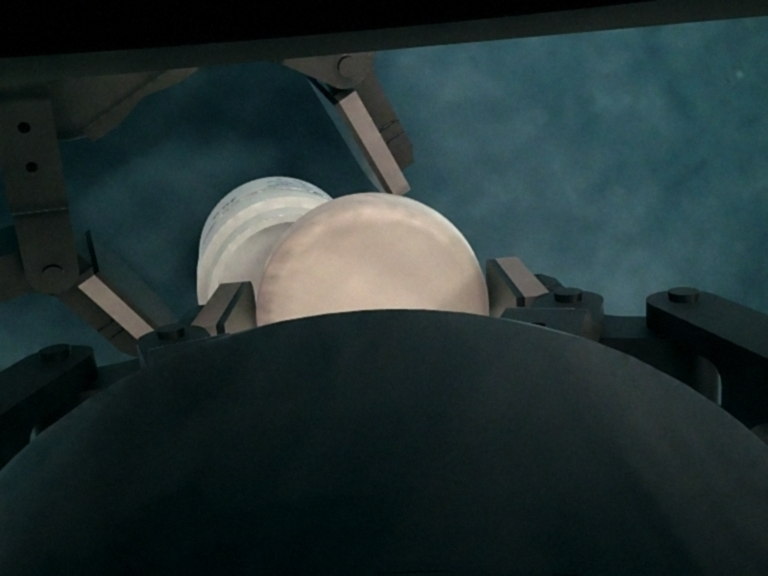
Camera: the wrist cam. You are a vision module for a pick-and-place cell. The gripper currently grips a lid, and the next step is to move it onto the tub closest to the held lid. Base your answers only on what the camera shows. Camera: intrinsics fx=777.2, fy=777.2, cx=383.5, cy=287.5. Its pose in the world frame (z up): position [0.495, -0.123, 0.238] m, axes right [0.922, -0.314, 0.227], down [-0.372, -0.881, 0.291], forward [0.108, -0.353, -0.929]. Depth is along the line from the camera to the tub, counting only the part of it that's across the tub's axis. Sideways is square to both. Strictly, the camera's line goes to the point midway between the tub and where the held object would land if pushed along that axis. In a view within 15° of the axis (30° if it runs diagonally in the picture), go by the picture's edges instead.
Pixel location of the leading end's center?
[372, 303]
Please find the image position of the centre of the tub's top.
[296, 298]
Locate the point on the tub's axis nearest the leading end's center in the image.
[302, 313]
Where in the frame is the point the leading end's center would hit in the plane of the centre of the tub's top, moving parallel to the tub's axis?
[362, 289]
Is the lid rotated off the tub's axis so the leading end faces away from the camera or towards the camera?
Away
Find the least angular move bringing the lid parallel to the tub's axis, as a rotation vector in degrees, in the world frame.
[3, 10, 0]
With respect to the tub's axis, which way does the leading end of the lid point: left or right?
Right
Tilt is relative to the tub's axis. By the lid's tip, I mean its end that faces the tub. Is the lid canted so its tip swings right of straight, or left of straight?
Right
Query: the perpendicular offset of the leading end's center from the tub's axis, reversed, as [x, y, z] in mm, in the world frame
[-16.7, 4.4, 0.0]
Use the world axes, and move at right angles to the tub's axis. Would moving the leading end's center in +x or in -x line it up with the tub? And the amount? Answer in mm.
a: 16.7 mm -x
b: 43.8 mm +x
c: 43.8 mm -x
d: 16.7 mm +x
a
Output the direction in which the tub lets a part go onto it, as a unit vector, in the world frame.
[0.00, 0.00, -1.00]
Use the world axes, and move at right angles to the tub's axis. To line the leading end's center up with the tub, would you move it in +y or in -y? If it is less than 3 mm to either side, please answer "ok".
+y
